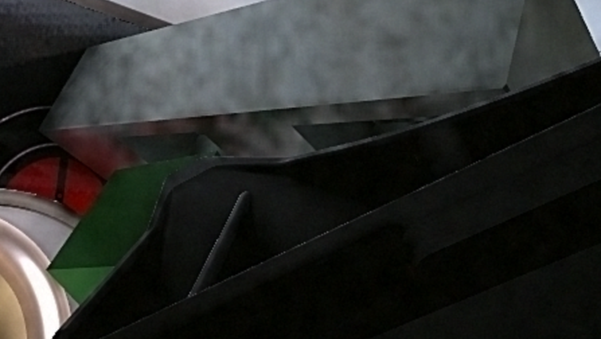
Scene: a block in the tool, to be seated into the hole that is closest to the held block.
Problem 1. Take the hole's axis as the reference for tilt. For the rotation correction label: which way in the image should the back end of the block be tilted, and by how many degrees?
Right, 4°
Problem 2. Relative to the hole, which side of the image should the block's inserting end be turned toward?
Left
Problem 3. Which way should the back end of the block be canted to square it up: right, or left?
It should be canted right.
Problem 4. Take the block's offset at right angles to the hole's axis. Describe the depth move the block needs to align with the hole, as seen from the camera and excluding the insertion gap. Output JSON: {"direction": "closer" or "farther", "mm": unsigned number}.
{"direction": "farther", "mm": 21.9}
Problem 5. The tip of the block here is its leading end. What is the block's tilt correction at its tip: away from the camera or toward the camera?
The tip needs 17° toward the camera.
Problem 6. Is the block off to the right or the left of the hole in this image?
The right
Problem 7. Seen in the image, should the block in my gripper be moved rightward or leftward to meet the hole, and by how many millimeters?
Leftward, 4.6 mm
